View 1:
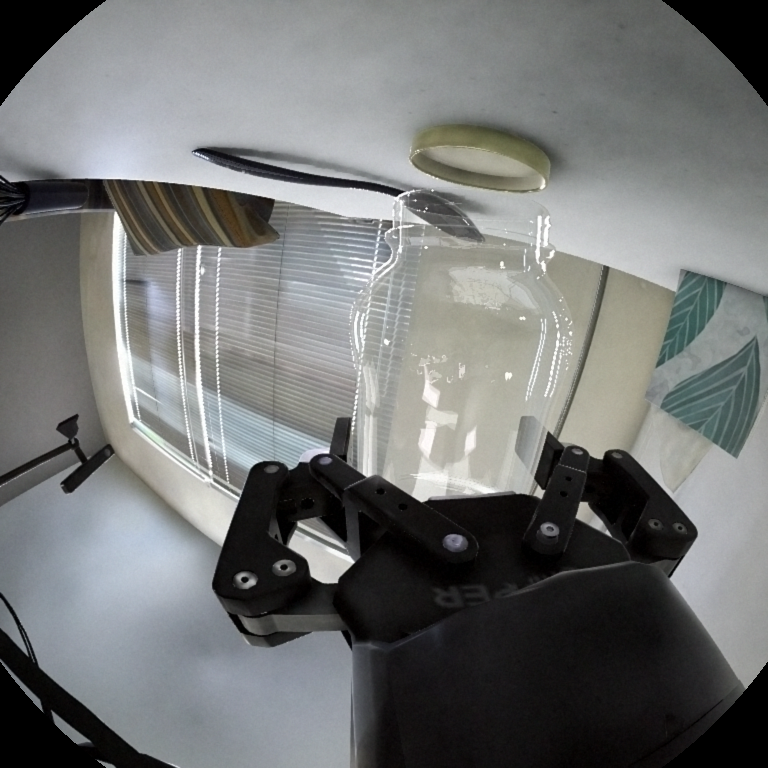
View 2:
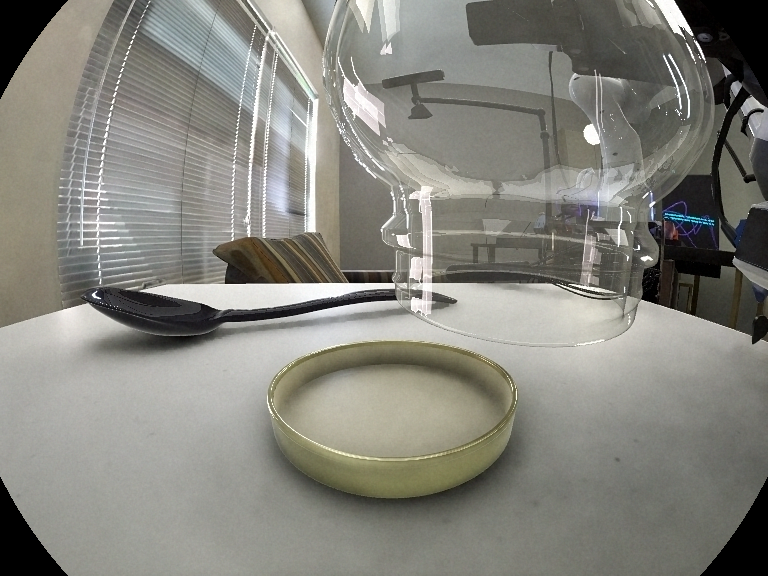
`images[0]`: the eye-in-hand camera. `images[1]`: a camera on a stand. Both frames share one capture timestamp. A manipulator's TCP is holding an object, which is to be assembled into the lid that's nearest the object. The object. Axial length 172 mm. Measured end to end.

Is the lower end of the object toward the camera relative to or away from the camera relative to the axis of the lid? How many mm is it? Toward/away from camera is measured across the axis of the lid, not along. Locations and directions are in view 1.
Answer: toward, 30.4 mm
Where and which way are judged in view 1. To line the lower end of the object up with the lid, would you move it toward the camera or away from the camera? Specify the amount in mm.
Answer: away, 30.4 mm
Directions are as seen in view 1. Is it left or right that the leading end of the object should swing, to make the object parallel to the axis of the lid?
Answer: right
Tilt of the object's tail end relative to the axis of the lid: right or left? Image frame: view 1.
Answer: right
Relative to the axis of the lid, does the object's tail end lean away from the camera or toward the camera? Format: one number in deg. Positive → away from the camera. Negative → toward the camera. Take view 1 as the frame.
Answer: -1
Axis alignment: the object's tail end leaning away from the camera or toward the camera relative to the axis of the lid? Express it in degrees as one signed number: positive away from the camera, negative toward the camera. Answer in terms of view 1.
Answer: -1
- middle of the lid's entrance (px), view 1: x=478, y=172
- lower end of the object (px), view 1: x=472, y=205
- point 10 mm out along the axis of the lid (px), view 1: x=475, y=191
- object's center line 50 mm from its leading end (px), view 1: x=463, y=333
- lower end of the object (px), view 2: x=516, y=295
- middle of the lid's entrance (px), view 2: x=392, y=379
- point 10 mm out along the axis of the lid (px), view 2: x=392, y=344
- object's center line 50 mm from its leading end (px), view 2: x=515, y=89
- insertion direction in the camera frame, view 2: [0.01, 0.99, 0.15]
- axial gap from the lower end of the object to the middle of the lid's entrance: 23.3 mm
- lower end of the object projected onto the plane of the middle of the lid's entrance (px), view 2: x=506, y=383
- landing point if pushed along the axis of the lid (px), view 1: x=479, y=151
